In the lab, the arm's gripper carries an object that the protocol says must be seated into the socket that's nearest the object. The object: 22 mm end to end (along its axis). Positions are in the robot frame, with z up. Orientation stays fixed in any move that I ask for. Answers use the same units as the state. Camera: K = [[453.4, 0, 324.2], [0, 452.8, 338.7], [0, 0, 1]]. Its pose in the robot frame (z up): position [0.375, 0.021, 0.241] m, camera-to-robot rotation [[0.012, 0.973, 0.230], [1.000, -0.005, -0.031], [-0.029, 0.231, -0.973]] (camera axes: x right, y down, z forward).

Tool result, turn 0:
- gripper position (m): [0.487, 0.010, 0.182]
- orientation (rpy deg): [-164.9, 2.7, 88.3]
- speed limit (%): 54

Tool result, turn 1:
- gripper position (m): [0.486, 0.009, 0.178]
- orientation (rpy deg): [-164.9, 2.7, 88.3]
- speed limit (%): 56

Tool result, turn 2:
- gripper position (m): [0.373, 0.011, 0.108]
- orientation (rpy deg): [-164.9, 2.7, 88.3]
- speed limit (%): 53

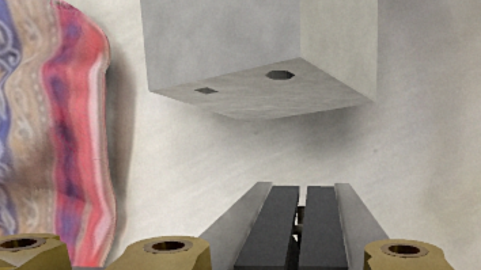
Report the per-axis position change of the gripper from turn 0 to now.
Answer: [-0.114, 0.001, -0.074]

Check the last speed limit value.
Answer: 53%

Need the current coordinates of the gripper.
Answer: [0.373, 0.011, 0.108]

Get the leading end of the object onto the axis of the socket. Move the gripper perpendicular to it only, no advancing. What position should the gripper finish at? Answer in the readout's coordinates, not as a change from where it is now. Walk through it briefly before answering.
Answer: Now at [0.373, 0.011, 0.108]
Move by [0.000, -0.006, -0.002]
x: 0.373 + 0.000 = 0.373
y: 0.011 - 0.006 = 0.005
z: 0.108 - 0.002 = 0.106
Final answer: [0.373, 0.005, 0.106]

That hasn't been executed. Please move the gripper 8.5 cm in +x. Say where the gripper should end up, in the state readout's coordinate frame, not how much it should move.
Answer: [0.458, 0.011, 0.108]
